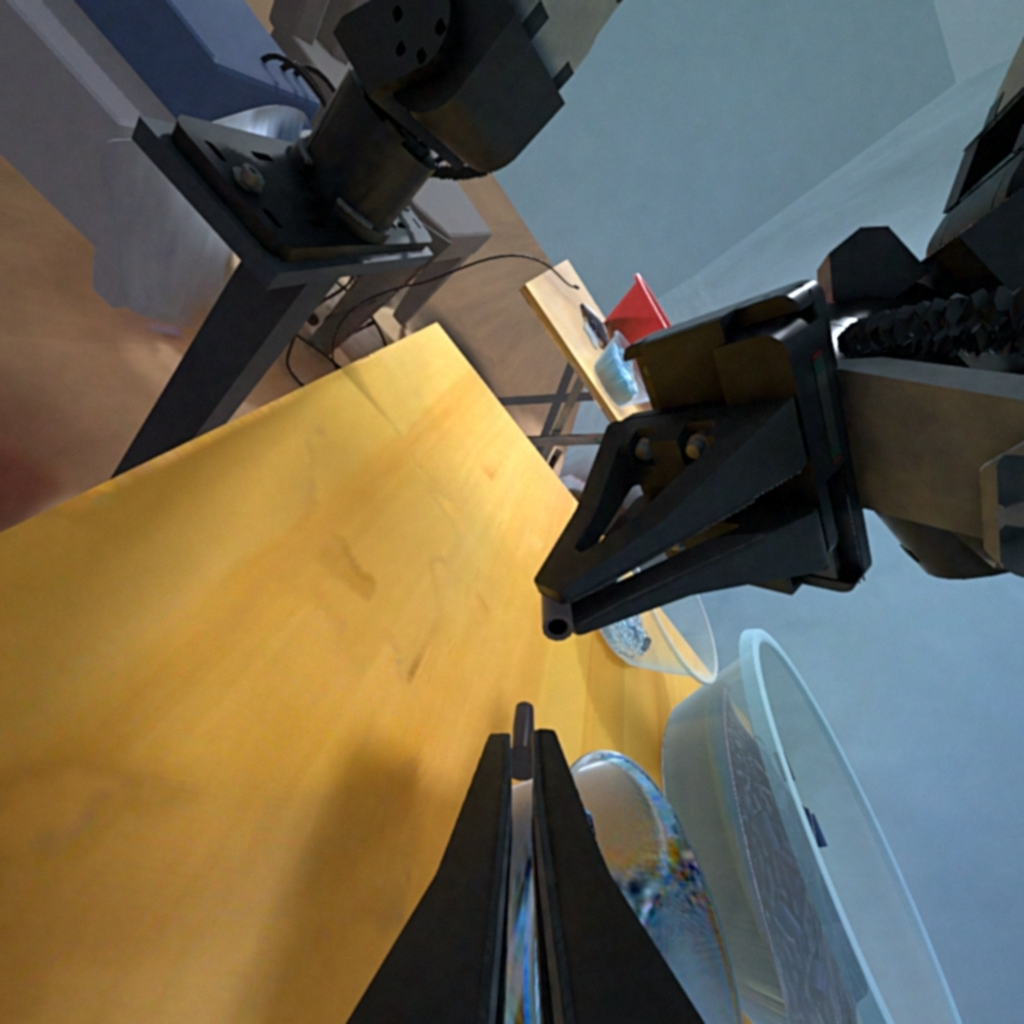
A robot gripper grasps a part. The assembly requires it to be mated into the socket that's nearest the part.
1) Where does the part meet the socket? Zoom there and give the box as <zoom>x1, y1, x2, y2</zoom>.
<zoom>420, 580, 630, 790</zoom>
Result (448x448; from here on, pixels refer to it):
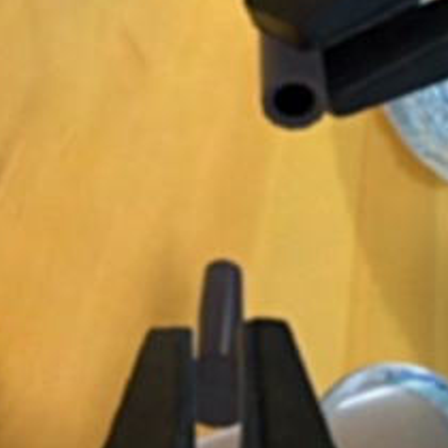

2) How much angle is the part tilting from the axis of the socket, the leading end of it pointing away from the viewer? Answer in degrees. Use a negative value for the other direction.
-3

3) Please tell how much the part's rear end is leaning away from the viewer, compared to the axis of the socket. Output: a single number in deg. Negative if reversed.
+3

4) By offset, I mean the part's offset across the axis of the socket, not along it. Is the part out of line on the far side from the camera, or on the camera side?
On the far side from the camera, 11.7 mm.

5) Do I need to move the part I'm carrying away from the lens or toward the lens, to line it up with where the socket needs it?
I need to move it toward the lens.

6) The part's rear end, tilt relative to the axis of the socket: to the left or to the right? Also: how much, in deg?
0 deg
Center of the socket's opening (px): (294, 103)
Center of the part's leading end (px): (223, 273)
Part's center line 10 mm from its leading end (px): (219, 352)
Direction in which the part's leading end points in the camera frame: [0.07, -0.41, 0.91]
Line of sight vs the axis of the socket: 37 deg

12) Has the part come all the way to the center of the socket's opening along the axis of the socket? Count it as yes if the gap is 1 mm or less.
No
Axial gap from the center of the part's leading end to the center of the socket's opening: 15.9 mm
